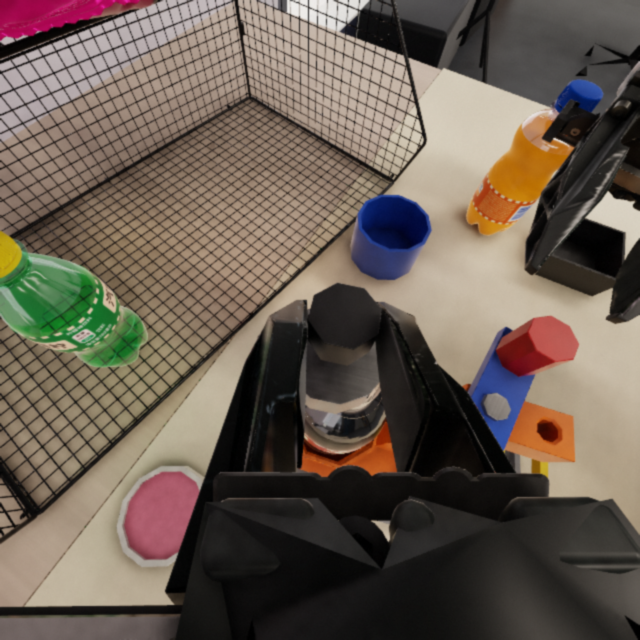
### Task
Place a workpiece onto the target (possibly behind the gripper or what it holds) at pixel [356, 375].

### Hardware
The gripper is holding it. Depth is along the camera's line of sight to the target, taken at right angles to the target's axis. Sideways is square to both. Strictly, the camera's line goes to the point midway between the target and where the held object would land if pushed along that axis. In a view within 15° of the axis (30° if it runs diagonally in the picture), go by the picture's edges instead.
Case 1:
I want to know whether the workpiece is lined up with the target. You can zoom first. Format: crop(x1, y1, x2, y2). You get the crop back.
crop(240, 260, 450, 470)
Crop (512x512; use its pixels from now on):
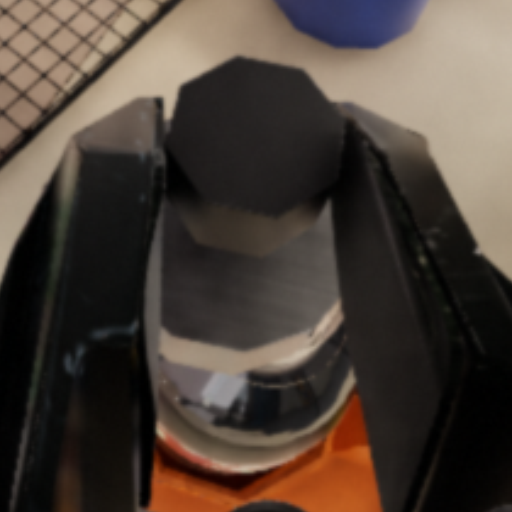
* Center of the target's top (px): (283, 282)
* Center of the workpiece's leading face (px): (223, 256)
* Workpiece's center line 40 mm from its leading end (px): (250, 154)
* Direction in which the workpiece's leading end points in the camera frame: [-0.05, 0.44, 0.89]
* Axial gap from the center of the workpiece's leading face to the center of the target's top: 11.6 mm
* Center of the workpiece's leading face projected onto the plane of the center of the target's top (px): (218, 274)
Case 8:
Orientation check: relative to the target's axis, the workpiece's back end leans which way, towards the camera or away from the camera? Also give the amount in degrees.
Away, 1 deg
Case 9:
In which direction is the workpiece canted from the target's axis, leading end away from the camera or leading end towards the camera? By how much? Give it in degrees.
Towards, 1 deg
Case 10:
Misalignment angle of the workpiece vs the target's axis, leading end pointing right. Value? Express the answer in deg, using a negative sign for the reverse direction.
+1
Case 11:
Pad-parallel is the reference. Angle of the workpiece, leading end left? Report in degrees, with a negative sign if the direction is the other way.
+2
